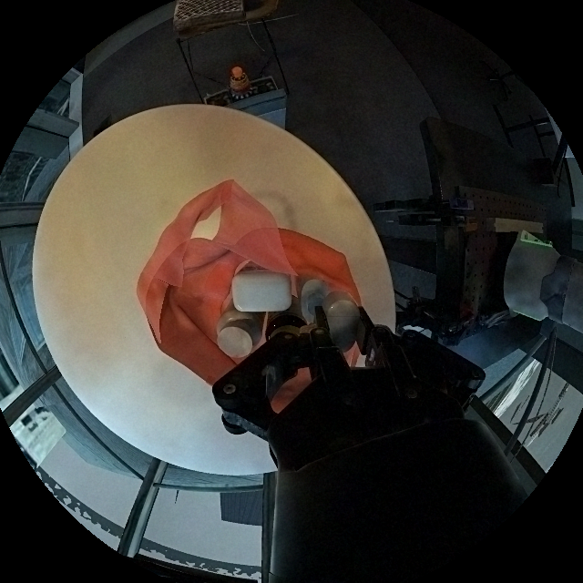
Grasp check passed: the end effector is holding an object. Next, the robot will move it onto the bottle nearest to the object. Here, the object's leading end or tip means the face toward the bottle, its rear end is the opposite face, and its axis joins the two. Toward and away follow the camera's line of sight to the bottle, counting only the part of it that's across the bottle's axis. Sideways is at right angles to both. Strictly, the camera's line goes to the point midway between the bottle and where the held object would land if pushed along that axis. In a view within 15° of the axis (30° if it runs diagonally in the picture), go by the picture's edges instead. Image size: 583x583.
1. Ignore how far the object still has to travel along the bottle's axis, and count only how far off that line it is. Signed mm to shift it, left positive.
11.0 mm
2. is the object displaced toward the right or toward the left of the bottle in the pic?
toward the right
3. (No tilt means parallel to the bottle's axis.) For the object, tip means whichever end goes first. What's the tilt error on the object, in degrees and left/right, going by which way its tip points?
5° right
